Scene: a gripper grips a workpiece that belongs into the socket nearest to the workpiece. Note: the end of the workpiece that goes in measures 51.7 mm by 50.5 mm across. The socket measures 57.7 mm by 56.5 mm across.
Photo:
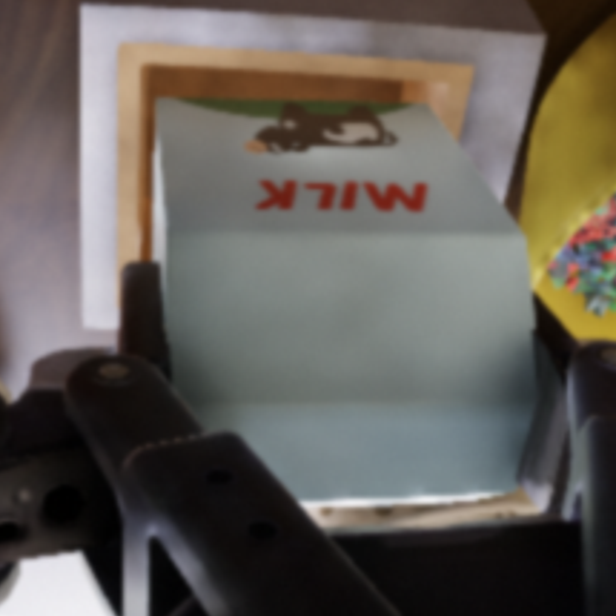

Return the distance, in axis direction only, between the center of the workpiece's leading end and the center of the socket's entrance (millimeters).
6.7 mm
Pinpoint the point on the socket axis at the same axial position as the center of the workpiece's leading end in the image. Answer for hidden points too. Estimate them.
(285, 217)
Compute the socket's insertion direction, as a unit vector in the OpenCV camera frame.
[0.05, -0.60, 0.80]
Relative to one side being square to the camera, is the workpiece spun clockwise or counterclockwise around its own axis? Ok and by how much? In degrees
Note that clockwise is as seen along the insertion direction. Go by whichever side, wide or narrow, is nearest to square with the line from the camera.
clockwise, 19°
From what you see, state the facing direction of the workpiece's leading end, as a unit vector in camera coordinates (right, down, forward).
[-0.02, -0.43, 0.90]
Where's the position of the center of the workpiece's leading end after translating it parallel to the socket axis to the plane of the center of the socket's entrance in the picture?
(284, 200)
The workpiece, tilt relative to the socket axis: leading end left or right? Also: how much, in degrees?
left, 5°
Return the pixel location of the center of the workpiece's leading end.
(286, 221)
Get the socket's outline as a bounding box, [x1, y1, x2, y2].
[134, 63, 451, 308]
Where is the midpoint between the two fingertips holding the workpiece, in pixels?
(312, 306)
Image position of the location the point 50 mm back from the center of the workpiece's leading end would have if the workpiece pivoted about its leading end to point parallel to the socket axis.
(302, 417)
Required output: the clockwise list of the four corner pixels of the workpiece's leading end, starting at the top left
(155, 96), (430, 102), (397, 329), (150, 330)
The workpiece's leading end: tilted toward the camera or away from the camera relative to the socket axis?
away
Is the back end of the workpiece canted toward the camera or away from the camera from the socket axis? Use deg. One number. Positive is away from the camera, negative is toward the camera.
-10
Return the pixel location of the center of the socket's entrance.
(283, 196)
